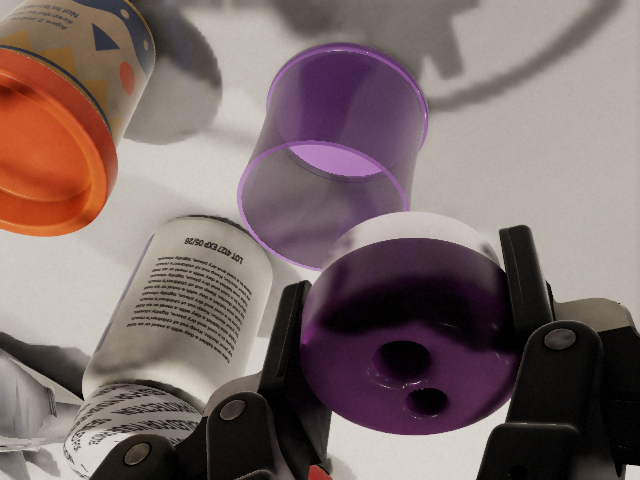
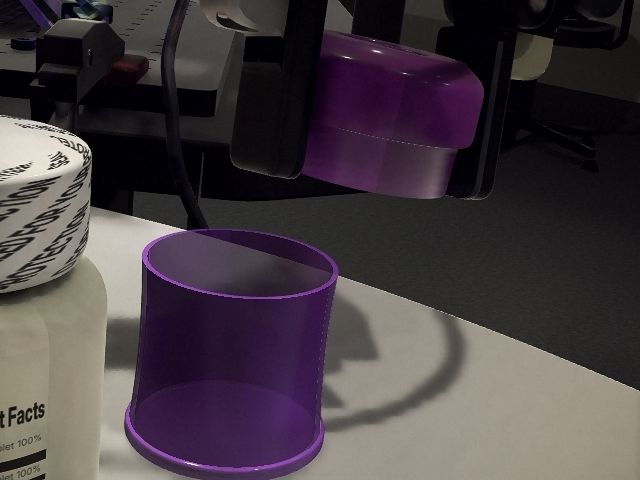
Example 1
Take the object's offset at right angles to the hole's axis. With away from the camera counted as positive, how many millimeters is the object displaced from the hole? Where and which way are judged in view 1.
-4 mm
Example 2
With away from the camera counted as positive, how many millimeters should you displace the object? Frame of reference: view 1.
4 mm
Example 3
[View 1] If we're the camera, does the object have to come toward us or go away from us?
away from us
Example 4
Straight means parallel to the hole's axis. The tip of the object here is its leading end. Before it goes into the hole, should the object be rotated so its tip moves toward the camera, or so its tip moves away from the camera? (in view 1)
It should be rotated so its tip moves toward the camera.
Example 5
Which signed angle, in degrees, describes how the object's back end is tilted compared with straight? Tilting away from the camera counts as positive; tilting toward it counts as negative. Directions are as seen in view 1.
-5°
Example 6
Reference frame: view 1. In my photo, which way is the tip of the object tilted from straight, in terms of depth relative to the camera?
Away from the camera
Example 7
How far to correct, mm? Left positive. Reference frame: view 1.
23 mm
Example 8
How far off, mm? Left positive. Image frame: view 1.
-23 mm
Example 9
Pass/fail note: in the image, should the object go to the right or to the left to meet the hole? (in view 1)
To the left
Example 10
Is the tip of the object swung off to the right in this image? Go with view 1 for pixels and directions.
No.
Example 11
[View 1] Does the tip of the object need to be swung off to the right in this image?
Yes.
